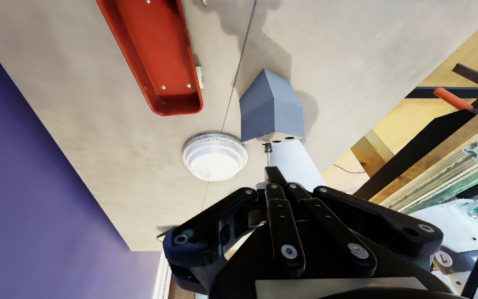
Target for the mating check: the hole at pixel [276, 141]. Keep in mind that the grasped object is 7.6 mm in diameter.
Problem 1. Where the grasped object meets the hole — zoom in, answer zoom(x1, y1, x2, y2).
zoom(230, 90, 330, 190)
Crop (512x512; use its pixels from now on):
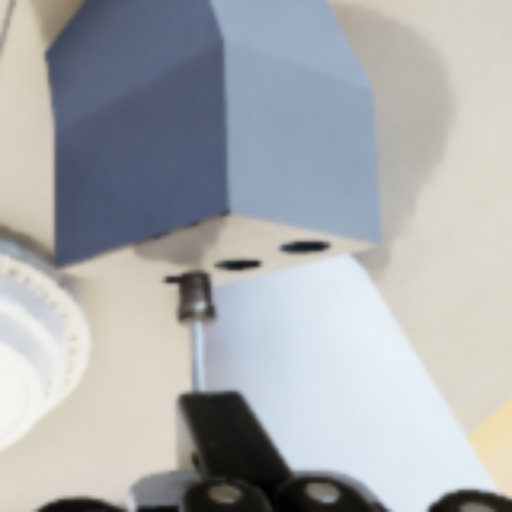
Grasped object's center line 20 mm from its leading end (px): (200, 374)
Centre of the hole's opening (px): (238, 264)
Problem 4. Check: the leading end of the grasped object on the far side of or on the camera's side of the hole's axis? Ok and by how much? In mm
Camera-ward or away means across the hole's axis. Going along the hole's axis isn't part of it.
Hard to tell from this view: somewhere between 7 mm to the camera's side and 6 mm to the far side. A closer look or another angle would help.
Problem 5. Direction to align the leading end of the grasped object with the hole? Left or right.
Right
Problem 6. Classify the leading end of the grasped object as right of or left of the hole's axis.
Left
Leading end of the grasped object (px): (194, 277)
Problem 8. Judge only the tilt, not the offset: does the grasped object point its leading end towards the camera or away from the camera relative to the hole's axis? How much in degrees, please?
Away, 9°
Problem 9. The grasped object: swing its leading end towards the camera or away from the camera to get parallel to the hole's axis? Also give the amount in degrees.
Towards, 9°
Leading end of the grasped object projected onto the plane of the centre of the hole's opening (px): (194, 262)
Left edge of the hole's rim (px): (213, 265)
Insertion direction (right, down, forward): [0.01, -0.98, 0.18]
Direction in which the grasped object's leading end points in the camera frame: [0.00, -0.94, 0.34]
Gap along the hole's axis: 3 mm
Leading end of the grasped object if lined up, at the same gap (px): (238, 279)
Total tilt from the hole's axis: 10°
